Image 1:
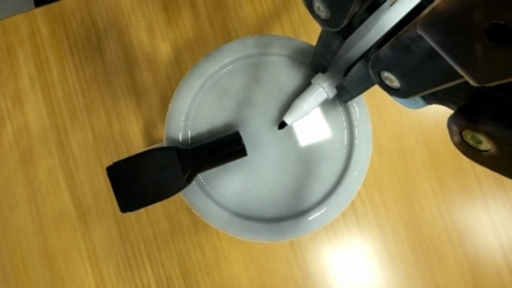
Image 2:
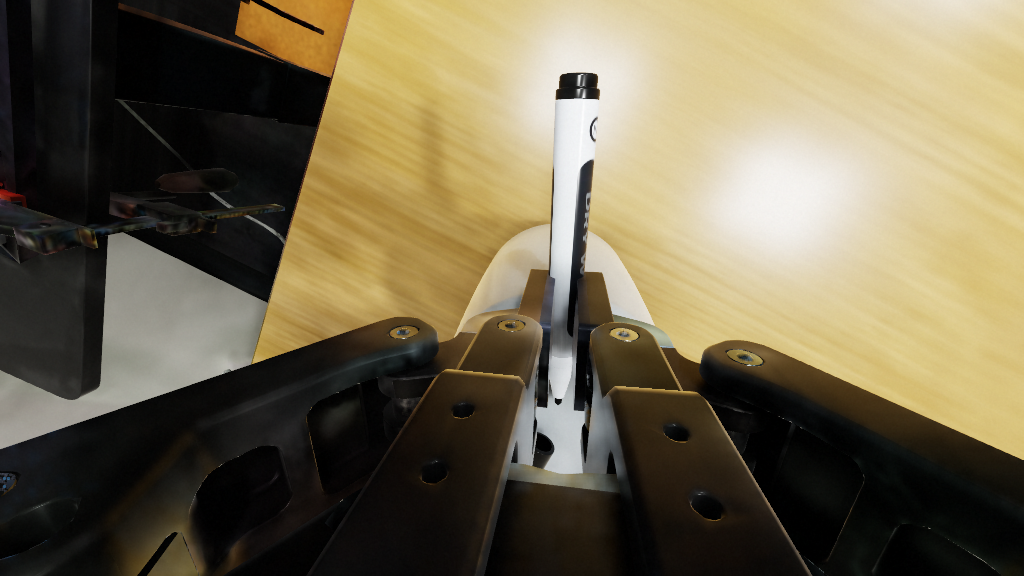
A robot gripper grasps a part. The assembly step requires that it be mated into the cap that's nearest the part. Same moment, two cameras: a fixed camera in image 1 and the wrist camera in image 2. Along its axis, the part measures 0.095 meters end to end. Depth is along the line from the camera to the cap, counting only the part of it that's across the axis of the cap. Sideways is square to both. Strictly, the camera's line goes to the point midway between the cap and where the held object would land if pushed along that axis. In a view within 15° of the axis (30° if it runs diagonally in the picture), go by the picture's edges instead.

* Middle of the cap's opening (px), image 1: (243, 142)
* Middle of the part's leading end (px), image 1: (277, 129)
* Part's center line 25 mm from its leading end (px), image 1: (328, 82)
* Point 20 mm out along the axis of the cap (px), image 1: (296, 122)
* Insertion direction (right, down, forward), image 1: [-0.94, 0.35, 0.00]
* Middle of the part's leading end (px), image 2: (557, 405)
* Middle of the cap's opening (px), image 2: (541, 442)
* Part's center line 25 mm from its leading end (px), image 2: (562, 338)
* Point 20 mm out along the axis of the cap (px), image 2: (567, 395)
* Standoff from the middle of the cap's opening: 13.1 mm
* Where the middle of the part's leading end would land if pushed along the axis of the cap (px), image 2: (541, 435)
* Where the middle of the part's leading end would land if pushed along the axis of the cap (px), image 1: (243, 142)

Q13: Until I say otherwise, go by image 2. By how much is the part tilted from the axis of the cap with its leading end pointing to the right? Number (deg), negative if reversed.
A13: 20

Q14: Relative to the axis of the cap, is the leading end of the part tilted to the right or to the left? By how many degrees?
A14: 20 degrees right

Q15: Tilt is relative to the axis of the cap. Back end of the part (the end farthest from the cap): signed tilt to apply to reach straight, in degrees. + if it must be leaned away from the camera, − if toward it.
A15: 11°

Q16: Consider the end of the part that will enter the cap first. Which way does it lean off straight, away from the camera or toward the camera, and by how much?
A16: Away from the camera, 11°

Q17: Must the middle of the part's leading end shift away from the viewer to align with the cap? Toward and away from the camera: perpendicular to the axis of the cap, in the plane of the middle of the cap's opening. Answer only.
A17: No

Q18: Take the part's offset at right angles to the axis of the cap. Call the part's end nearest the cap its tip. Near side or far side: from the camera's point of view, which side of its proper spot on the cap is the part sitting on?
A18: Far side
